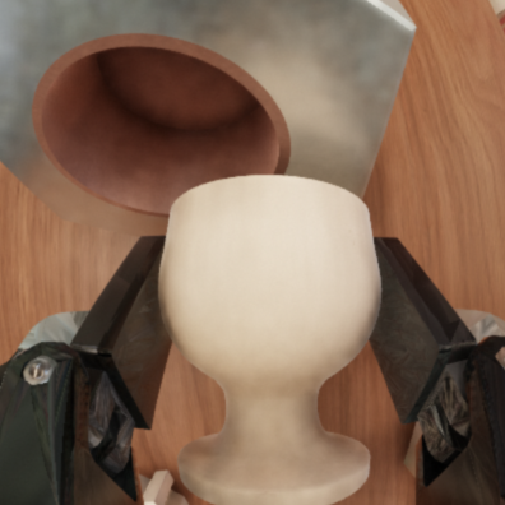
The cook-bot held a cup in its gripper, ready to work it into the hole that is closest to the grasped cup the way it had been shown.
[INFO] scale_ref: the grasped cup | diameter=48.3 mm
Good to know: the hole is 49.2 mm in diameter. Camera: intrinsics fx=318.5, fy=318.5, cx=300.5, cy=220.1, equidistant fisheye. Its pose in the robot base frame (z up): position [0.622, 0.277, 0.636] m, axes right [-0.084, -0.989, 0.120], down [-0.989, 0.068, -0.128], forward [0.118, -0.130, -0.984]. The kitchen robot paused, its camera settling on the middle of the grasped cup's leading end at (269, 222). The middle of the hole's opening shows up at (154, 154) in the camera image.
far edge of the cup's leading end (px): (254, 249)
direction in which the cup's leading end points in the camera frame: [-0.03, -0.93, 0.36]
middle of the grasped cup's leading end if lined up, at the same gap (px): (149, 172)
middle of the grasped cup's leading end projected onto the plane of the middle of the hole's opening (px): (269, 206)
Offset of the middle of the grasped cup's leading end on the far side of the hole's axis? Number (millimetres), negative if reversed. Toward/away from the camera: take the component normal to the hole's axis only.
14.9
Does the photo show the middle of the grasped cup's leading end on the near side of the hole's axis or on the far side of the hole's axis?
far side
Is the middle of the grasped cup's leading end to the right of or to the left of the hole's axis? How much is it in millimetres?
right, 26.6 mm
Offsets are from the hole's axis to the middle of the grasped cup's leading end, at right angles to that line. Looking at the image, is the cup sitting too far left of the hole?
No
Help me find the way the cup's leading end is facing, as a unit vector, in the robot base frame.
[0.97, -0.08, -0.24]
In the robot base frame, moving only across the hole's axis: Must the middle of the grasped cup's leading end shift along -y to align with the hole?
no
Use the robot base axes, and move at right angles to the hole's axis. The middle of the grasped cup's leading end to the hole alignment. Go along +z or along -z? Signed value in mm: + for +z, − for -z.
18.2
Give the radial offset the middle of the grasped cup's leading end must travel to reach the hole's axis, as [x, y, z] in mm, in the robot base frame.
[8.8, 22.8, 18.2]
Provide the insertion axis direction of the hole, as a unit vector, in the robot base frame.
[0.93, -0.08, -0.35]
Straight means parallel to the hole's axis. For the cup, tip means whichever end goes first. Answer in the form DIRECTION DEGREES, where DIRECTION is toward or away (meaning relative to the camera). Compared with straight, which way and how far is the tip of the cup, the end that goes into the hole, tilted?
toward 6.2
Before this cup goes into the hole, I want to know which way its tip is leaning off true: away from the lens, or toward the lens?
Toward the lens
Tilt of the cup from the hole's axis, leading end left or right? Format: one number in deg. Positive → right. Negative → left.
-1.2
